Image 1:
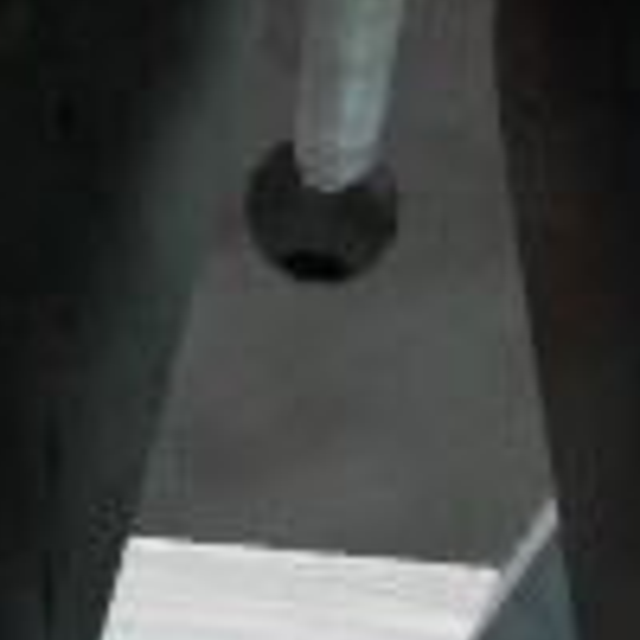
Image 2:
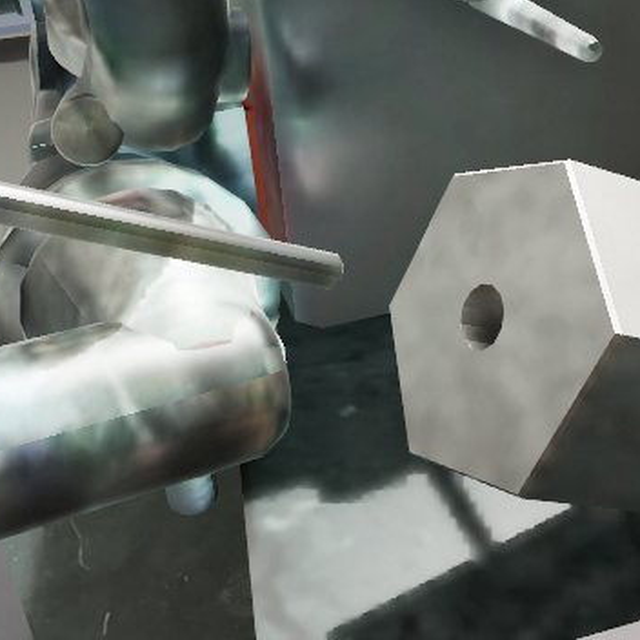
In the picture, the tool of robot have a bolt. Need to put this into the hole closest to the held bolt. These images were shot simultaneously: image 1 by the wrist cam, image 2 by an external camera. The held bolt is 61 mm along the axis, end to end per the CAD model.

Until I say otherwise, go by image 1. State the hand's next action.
Move the bolt 1.7 mm toward the top of the picture. Then guide it straight in.
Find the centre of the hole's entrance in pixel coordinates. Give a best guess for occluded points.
(322,207)
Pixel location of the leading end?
(335,148)
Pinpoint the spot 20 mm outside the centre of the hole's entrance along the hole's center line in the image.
(333,123)
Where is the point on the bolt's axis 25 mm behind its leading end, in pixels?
(352,18)
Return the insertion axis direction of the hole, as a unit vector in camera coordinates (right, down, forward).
[-0.06, 0.22, 0.97]
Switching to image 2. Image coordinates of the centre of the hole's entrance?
(481,317)
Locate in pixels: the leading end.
(336,272)
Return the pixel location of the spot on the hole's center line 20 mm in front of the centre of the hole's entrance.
(345,288)
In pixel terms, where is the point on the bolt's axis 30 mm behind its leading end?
(88,221)
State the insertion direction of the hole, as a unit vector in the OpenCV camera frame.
[0.90, 0.22, 0.38]
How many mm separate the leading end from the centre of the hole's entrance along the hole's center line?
21.5 mm
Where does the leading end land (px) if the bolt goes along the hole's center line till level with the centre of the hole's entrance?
(482,303)
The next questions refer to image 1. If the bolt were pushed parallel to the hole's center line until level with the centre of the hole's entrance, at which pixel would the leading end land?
(323,237)
